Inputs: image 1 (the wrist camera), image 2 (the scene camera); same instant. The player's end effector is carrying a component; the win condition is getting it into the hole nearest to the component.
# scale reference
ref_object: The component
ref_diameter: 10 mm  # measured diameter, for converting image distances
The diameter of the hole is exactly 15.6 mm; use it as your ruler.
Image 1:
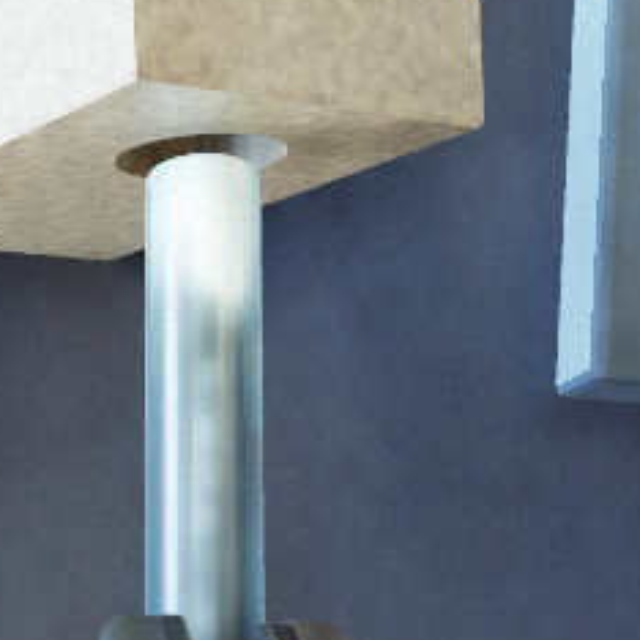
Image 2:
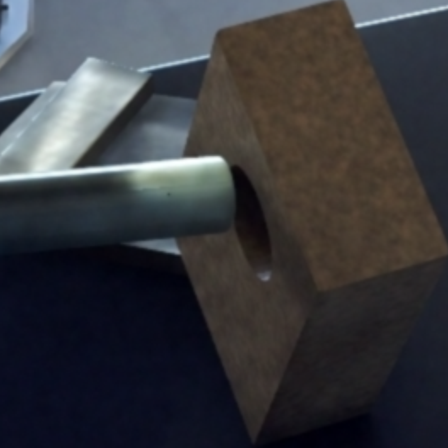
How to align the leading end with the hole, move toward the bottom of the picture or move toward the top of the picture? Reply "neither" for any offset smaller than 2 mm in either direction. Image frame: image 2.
down

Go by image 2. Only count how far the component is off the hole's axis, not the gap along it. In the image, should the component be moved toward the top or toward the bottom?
Bottom

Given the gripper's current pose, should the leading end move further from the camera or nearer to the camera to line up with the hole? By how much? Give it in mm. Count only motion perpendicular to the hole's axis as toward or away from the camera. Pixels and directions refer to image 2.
2.8 mm further

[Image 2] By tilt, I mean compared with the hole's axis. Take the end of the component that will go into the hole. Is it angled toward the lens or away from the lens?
Away from the lens

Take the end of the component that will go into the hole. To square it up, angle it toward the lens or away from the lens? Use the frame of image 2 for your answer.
Toward the lens

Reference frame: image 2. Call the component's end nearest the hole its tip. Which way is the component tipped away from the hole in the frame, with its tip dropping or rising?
dropping

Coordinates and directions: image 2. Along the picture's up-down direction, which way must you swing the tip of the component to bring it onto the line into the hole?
Upward
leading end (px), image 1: [202, 175]
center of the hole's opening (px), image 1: [200, 157]
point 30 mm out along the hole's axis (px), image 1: [213, 484]
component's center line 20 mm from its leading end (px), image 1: [203, 390]
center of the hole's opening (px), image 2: [249, 222]
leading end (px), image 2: [224, 194]
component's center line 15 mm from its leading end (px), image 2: [112, 204]
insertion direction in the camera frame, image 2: [0.92, -0.26, 0.29]
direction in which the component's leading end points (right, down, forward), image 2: [0.94, -0.08, 0.34]
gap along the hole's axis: 3.0 mm
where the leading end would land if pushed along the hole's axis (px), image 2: [245, 188]
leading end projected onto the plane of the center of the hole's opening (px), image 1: [201, 141]
